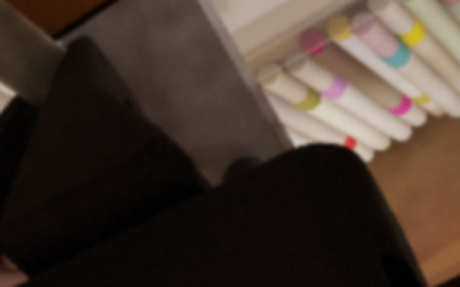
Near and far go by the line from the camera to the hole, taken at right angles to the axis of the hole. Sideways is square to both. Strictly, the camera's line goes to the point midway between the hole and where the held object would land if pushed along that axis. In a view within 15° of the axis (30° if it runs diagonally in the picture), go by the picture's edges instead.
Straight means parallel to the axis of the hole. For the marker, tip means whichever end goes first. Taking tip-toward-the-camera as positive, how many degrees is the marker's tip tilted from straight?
-2 degrees

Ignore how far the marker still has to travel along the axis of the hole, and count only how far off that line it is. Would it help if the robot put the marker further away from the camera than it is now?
No

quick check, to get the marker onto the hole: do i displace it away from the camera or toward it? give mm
toward the camera, 4.6 mm

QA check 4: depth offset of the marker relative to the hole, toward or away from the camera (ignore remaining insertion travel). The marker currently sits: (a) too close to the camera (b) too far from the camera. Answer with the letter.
b

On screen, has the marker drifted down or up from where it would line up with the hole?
Down

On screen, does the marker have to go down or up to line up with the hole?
Up

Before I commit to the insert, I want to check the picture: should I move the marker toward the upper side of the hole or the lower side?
Move it toward the upper side in the picture.

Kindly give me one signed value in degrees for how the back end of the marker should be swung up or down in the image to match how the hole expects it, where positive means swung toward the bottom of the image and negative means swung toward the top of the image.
+4°

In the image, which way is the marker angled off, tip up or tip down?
Tip down

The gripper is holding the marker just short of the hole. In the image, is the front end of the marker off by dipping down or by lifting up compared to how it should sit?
down
